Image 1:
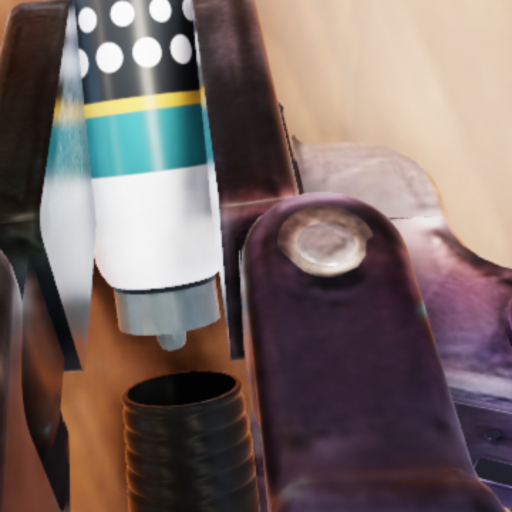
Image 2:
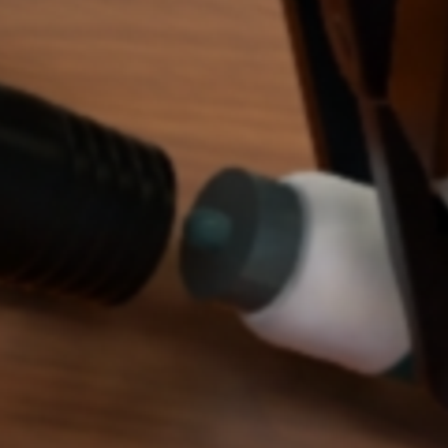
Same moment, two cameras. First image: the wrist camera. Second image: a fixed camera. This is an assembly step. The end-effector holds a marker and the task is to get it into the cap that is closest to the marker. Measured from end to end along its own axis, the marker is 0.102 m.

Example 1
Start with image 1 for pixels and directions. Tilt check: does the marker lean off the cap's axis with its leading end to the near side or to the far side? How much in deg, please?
far side, 0.5°

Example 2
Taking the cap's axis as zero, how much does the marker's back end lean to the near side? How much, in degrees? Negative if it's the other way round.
0.5

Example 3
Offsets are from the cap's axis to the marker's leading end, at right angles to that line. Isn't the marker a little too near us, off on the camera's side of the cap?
Yes
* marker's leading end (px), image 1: (173, 350)
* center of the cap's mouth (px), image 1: (181, 387)
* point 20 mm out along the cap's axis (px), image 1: (162, 234)
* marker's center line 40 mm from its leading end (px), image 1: (131, 28)
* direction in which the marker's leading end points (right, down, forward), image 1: [0.13, 0.99, 0.11]
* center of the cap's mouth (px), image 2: (128, 226)
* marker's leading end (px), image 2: (185, 223)
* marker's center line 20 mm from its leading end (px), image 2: (362, 278)
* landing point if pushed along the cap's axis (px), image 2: (136, 207)
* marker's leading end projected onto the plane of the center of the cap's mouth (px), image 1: (178, 392)
